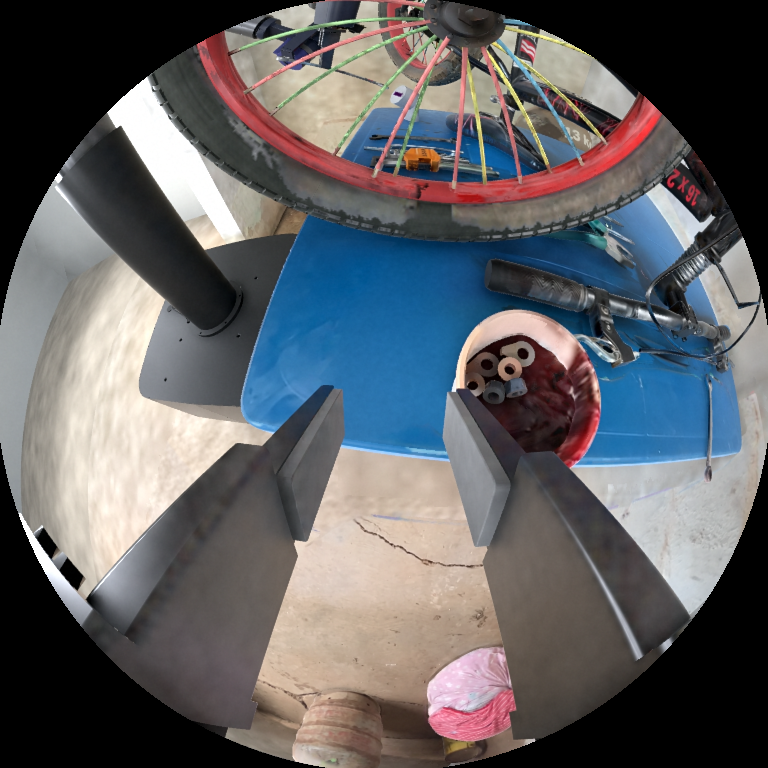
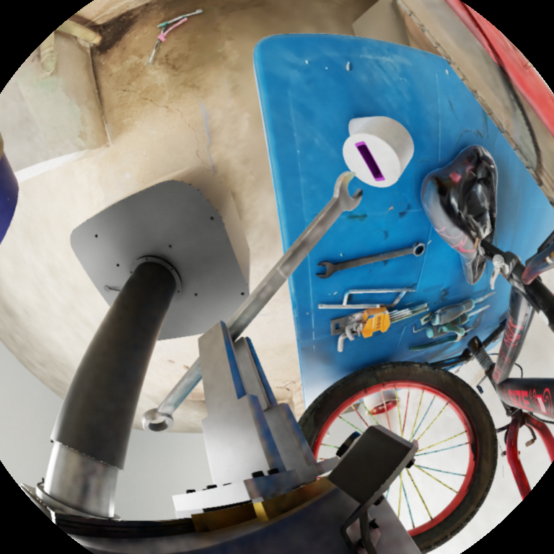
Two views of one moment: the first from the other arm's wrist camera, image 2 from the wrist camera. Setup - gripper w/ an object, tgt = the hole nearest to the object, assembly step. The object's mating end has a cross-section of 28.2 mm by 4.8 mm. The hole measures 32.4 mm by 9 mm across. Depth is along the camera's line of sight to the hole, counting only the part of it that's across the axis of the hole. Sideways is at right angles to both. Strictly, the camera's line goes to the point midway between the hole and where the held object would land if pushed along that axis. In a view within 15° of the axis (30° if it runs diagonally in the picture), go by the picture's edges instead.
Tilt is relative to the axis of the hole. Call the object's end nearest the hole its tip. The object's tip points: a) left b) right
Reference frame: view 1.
b

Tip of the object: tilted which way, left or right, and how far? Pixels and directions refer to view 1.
3° to the right

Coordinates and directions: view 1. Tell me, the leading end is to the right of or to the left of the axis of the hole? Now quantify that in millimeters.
right, 3.6 mm

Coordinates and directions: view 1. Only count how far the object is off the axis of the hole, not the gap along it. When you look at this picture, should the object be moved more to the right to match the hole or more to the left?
left

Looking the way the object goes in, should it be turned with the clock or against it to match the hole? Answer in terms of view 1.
Against it

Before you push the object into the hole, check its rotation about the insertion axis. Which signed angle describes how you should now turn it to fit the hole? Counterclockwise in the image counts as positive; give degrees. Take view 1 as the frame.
+12°

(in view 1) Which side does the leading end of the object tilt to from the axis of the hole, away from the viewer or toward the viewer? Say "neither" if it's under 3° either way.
neither
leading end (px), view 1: (387, 87)
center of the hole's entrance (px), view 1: (397, 94)
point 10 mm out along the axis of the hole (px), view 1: (394, 92)
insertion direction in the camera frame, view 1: [0.80, -0.16, 0.58]
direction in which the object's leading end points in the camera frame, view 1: [0.82, -0.20, 0.54]
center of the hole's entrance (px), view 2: (370, 161)
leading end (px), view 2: (357, 181)
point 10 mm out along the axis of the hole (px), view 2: (365, 168)
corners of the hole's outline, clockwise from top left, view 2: (356, 146), (365, 144), (383, 177), (374, 178)
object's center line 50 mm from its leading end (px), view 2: (318, 227)
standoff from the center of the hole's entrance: 29.7 mm
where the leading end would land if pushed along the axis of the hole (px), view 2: (373, 161)
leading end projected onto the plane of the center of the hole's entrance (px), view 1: (398, 92)

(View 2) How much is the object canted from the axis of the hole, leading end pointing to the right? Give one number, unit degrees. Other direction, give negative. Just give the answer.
1
